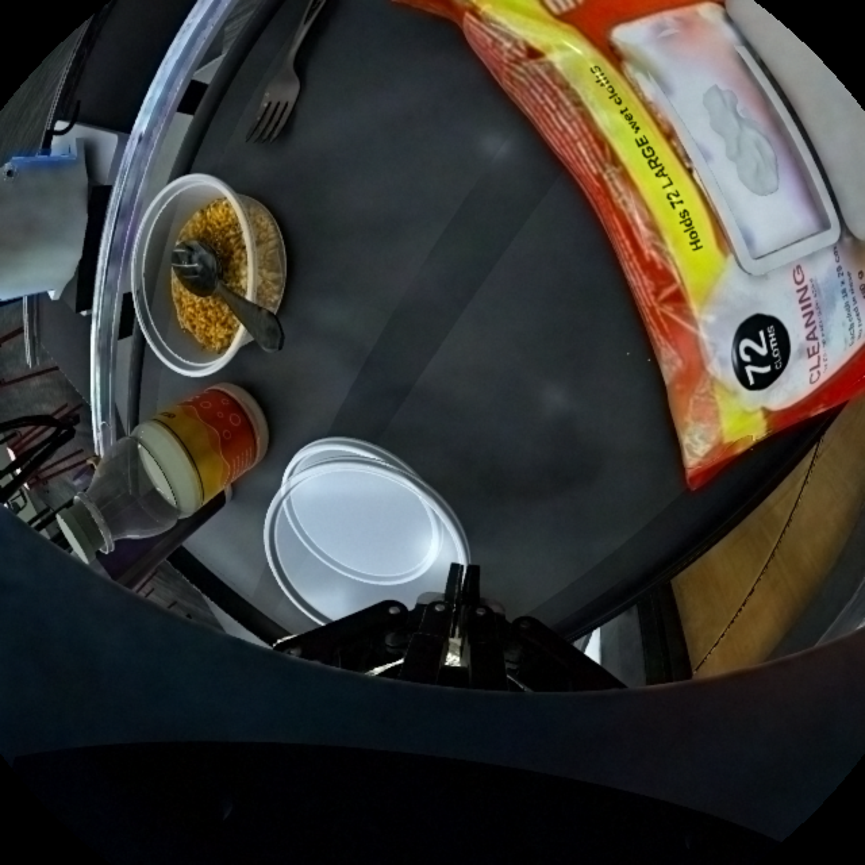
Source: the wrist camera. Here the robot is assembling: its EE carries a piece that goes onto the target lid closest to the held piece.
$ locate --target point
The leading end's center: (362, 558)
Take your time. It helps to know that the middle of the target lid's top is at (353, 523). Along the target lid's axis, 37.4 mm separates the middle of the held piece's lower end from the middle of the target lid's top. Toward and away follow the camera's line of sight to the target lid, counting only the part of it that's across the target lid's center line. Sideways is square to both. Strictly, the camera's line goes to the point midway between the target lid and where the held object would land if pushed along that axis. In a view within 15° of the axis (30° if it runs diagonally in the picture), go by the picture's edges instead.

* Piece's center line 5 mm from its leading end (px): (359, 563)
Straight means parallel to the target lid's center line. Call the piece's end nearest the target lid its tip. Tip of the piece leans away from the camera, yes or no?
Yes
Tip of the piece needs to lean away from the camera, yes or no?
No
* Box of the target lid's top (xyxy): [281, 444, 439, 585]
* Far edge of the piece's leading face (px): (321, 616)
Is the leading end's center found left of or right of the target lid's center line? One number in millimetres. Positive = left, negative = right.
-16.1
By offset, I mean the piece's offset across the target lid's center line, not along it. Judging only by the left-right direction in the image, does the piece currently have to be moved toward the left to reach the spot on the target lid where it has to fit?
Yes
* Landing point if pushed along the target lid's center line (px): (386, 519)
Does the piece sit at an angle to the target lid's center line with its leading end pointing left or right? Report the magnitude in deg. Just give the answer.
0°
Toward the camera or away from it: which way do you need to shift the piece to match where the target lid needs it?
Away
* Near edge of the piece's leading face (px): (418, 477)
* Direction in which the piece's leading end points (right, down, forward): [0.13, -0.22, 0.97]
